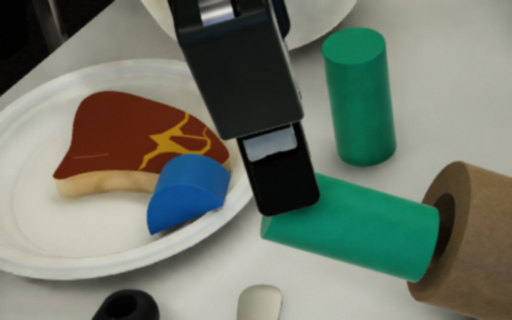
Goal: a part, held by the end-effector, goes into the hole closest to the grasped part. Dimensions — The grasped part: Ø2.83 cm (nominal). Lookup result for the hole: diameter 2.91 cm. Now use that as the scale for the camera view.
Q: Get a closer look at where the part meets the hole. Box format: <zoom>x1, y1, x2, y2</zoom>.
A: <zoom>252, 60, 512, 320</zoom>
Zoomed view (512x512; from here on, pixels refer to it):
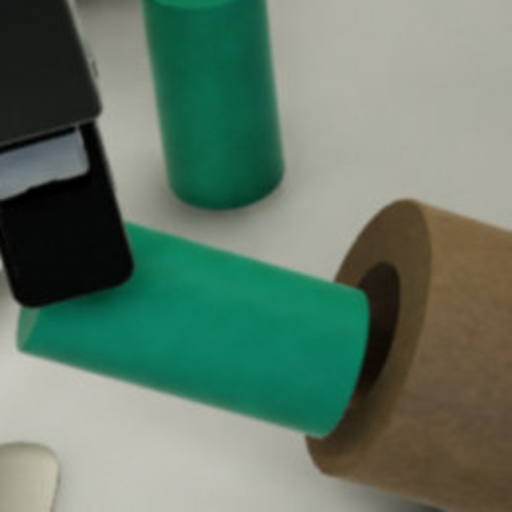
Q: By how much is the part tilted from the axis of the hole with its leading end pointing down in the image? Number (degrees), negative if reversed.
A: -1
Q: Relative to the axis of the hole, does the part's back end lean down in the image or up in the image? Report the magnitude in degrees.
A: down, 1 degree
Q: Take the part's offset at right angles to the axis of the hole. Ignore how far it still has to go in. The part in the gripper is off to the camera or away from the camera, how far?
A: To the camera, 11 mm.
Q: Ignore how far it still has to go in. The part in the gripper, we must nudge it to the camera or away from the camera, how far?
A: Away from the camera, 11 mm.
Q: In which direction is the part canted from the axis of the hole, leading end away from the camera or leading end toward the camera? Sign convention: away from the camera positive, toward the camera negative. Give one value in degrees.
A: -5
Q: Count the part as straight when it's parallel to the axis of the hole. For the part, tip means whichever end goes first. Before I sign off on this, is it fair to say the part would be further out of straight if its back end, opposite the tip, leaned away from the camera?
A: Yes
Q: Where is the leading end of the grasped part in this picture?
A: (341,364)
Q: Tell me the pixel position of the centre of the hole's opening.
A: (364,335)
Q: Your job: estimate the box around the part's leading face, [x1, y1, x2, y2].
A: [313, 291, 370, 438]
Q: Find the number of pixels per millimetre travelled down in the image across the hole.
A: 5.3
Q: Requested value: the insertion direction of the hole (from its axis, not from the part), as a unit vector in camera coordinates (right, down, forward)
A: [0.93, 0.29, 0.22]
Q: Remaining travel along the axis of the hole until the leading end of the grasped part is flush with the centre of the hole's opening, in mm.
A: 7 mm
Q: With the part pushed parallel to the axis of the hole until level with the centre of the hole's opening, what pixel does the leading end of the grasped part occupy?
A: (374,374)
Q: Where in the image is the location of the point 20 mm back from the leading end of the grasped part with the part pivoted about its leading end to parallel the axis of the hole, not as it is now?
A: (241,334)
